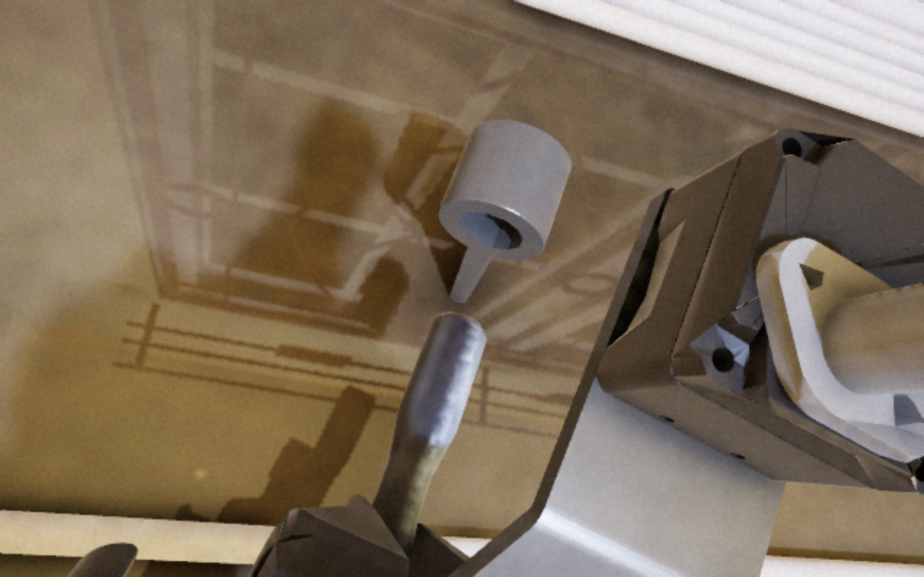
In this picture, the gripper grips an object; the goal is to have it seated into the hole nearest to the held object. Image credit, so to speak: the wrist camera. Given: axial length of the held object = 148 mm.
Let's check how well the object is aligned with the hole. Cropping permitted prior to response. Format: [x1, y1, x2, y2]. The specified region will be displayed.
[220, 80, 640, 500]
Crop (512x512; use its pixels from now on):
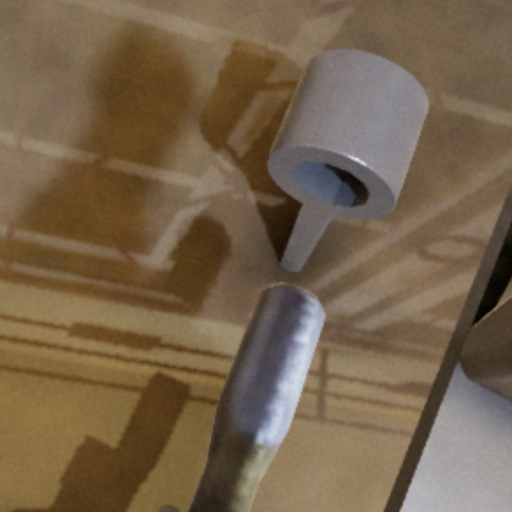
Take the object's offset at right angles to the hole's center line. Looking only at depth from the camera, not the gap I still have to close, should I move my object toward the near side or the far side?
Toward the far side.
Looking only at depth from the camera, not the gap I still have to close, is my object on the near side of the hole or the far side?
It's on the near side.
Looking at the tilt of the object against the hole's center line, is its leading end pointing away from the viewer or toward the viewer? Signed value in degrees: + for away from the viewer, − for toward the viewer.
11.9
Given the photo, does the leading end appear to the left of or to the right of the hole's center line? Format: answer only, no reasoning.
right
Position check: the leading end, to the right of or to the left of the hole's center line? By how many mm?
2 mm right
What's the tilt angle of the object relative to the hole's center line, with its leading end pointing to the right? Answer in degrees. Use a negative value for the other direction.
-1.3
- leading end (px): (294, 298)
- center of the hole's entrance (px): (330, 185)
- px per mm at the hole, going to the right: 3.9
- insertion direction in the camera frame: [0.33, -0.87, 0.37]
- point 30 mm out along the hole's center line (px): (291, 288)
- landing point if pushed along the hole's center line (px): (337, 182)
